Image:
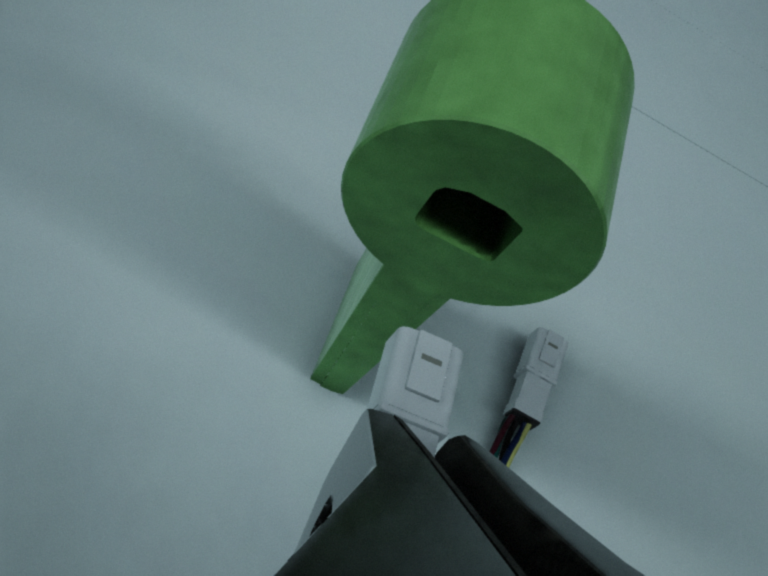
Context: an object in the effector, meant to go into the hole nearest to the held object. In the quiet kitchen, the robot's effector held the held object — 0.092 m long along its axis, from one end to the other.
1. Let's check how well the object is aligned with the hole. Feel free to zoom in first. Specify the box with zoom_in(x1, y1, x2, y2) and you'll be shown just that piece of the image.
zoom_in(280, 80, 650, 450)
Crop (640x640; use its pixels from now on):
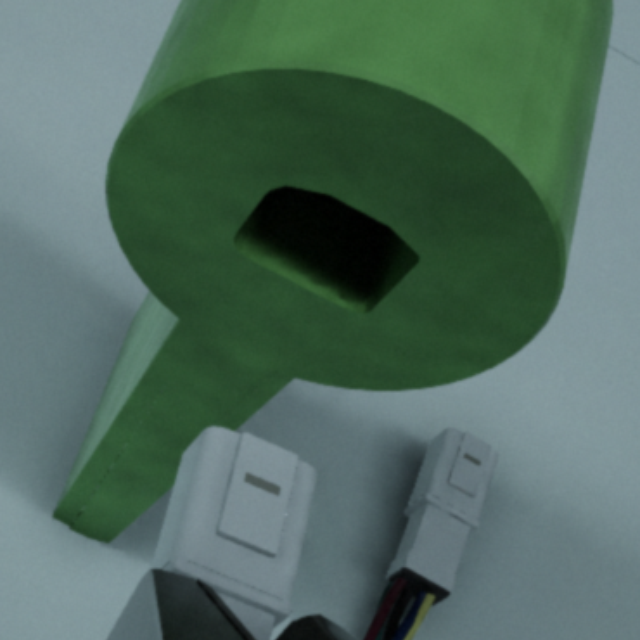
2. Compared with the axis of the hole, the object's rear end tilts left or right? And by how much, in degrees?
Right, 1°
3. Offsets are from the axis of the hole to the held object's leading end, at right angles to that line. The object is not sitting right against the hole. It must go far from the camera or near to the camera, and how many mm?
Far from the camera, by 2 mm.
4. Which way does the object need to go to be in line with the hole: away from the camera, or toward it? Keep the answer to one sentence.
It needs to go away from the camera.
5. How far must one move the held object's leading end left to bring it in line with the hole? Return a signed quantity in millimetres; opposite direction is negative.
0
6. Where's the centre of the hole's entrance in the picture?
(325, 248)
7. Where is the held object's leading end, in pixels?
(252, 461)
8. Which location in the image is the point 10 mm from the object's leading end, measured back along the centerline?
(222, 559)
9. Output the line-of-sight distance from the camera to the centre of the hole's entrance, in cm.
14.4 cm
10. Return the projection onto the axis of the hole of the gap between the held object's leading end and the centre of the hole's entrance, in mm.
27 mm
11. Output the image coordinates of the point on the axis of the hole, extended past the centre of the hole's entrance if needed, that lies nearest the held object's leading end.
(253, 474)
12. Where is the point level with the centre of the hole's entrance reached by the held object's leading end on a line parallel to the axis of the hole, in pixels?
(325, 233)
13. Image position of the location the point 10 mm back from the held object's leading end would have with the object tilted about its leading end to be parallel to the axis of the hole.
(220, 558)
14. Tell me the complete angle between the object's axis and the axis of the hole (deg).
1°
